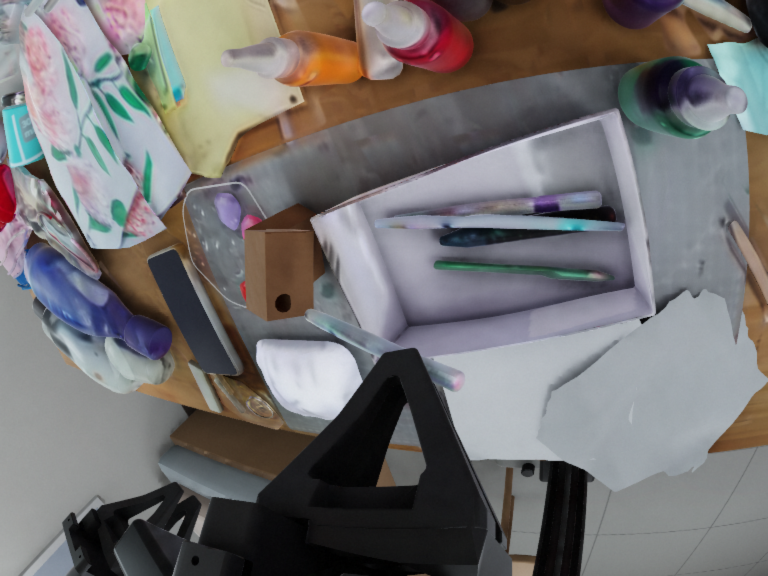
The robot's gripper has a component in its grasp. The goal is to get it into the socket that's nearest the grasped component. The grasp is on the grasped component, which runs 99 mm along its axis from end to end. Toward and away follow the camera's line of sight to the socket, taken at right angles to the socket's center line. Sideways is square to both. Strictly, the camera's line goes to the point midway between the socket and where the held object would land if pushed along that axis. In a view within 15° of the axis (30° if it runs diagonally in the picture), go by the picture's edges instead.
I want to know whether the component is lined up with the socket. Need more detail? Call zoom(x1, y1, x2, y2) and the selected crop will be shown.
zoom(240, 250, 350, 360)
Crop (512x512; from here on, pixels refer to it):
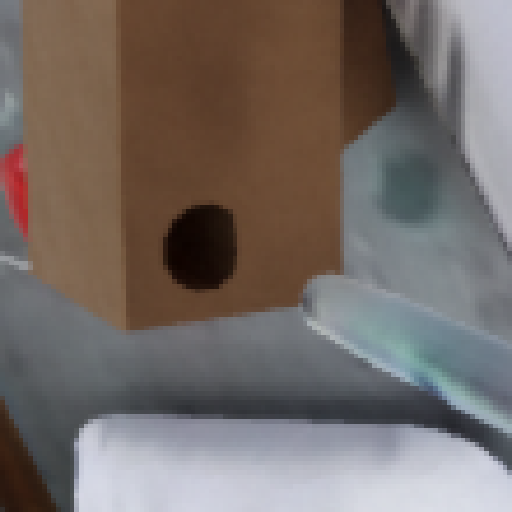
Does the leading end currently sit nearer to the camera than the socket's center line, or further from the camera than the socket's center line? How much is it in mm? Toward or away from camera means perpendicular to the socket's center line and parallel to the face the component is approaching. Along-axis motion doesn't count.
Further, 3 mm
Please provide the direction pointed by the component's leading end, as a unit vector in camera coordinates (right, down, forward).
[-0.69, -0.21, 0.69]
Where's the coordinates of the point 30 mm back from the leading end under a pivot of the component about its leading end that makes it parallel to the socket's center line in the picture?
[459, 362]
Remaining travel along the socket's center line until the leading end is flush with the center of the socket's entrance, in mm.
25 mm
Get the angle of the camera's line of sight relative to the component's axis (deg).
37 deg
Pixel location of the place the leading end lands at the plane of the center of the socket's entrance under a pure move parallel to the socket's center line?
[225, 254]
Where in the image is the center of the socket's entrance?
[204, 247]
